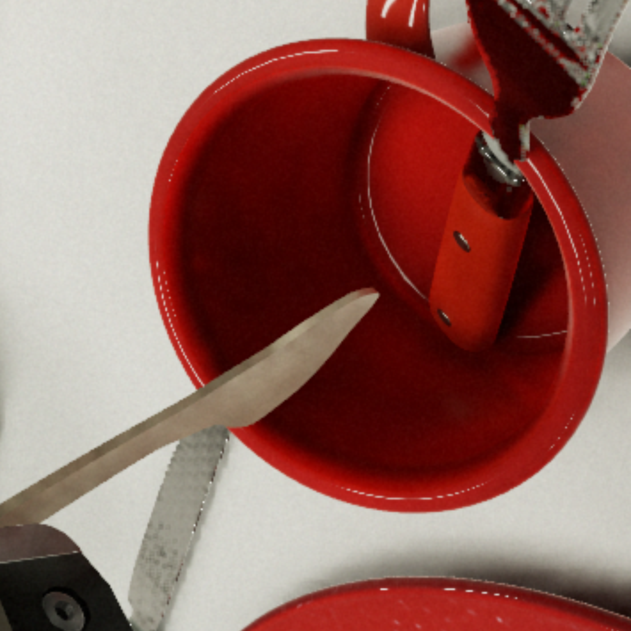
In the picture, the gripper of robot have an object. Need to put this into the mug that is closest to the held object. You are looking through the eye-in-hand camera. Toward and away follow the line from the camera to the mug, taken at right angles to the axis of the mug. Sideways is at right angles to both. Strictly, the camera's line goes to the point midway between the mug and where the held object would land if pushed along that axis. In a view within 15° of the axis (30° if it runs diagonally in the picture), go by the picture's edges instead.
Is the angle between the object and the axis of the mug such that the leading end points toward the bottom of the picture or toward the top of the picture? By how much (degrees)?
1° down
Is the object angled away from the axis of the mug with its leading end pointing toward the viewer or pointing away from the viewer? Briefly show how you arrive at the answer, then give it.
Leading end at [348, 328]
50 mm back along its center line: [204, 412]
If it were straight, that would be at [186, 428]
The difference has a component of 22.6 px toward the viewer
At about 4.77 px/mm, that's 22.6 / 4.77 = 4.7 mm
Its back end leans asin(4.7 / 50) = 5° that way, so its leading end points away from the viewer
Answer: Away
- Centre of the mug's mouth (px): [341, 288]
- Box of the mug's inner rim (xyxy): [163, 69, 571, 494]
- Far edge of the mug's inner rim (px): [200, 374]
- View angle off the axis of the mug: 34°
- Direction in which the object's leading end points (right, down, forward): [0.62, -0.18, 0.76]
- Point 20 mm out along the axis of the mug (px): [284, 320]
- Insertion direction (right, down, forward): [0.67, -0.24, 0.70]
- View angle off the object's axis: 30°
